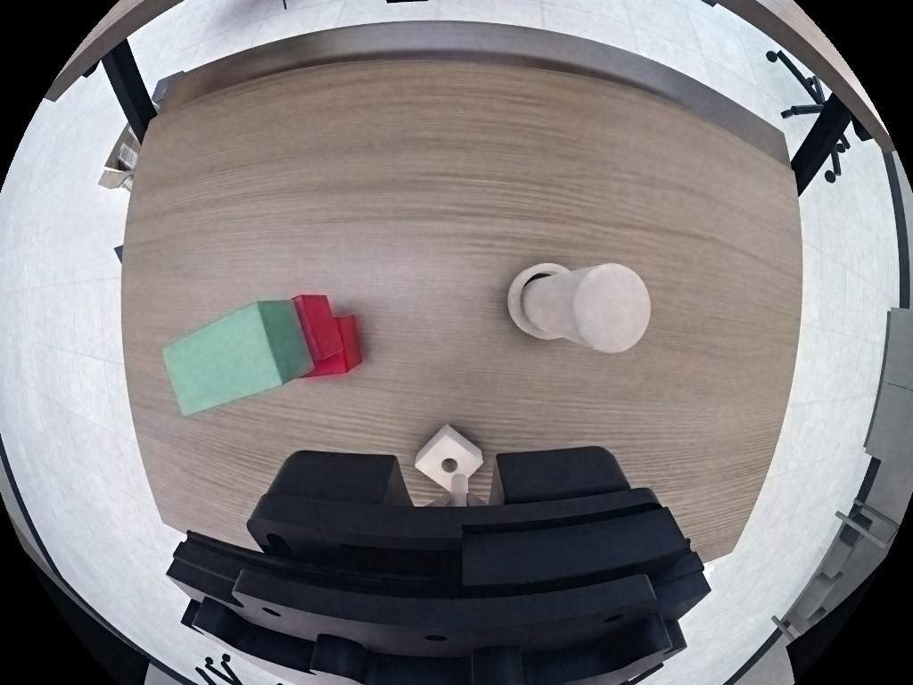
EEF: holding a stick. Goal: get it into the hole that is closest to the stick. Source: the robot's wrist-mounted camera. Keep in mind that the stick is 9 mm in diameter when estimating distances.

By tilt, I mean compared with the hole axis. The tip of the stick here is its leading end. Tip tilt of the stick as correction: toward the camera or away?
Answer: As correction, the tip should be tilted 6° toward the camera.

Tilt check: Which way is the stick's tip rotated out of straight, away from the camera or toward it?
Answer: The tip is rotated 6° away from the camera.

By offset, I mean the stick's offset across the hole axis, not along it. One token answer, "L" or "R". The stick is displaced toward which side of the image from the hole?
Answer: R

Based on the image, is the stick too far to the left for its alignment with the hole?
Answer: No
